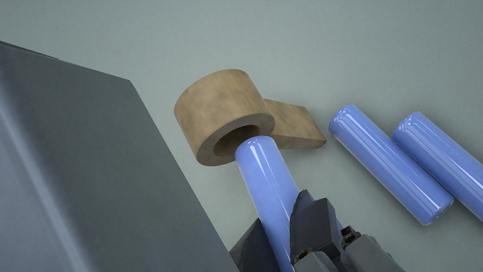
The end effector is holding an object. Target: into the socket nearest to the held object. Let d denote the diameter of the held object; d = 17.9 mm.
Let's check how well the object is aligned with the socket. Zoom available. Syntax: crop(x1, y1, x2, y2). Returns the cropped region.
crop(160, 70, 350, 260)
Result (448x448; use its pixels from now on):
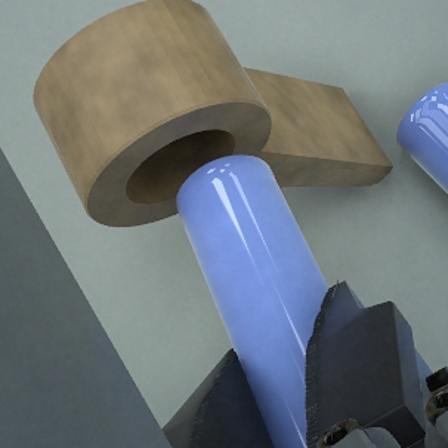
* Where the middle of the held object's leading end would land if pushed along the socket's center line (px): [208, 160]
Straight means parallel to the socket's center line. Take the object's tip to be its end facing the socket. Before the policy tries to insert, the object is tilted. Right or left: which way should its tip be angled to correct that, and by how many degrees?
Left, 4 degrees
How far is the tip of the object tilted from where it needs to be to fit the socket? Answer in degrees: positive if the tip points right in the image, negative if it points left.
+4°
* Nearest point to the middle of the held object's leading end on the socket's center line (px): [195, 193]
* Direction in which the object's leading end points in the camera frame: [-0.31, -0.72, 0.62]
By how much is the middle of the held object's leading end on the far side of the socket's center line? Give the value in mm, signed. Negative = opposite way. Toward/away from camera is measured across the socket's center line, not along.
3
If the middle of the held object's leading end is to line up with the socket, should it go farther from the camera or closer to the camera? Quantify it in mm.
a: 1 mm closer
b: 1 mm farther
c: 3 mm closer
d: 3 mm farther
c
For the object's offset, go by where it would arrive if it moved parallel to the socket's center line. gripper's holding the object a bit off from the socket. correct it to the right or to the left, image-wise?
to the left
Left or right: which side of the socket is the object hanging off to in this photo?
right
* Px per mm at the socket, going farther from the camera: 2.4
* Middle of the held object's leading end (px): [222, 186]
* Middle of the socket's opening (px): [181, 167]
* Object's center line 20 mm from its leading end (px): [262, 275]
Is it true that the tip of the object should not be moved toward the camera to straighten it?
No
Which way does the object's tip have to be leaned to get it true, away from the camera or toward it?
Toward
